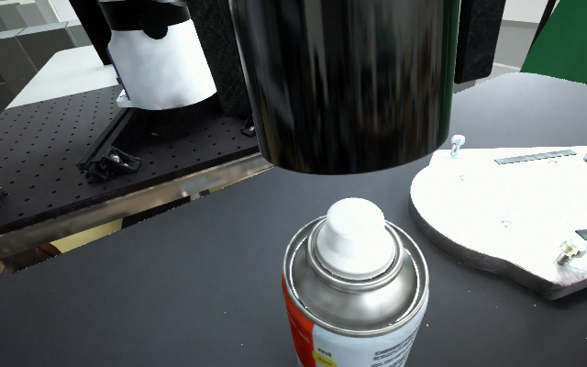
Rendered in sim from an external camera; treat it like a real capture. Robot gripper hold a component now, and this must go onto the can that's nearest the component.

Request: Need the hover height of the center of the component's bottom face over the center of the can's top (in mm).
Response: 21.3
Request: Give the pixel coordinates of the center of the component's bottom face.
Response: (347, 132)
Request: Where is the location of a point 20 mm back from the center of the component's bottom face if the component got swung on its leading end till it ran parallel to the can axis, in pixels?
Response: (349, 61)
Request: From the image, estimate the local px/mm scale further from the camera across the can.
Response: 2.3
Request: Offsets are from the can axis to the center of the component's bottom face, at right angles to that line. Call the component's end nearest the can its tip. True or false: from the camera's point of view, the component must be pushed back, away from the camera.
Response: False
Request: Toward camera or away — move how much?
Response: 13.1 mm toward the camera.
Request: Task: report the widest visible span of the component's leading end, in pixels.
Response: 190
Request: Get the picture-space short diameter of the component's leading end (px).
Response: 69
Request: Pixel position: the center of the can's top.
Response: (354, 215)
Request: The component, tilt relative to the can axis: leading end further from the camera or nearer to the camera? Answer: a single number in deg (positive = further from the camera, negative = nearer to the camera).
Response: -8.2
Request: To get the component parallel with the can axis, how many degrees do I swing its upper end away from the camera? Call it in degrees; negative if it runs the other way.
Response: -8.2
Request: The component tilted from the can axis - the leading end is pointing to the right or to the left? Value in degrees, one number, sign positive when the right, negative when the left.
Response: 5.3
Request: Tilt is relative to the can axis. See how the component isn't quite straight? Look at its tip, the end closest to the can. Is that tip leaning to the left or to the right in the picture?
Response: Right
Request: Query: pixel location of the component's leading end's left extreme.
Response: (263, 139)
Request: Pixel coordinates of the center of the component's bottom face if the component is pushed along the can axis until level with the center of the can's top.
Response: (346, 187)
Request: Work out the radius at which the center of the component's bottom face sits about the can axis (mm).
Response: 13.4
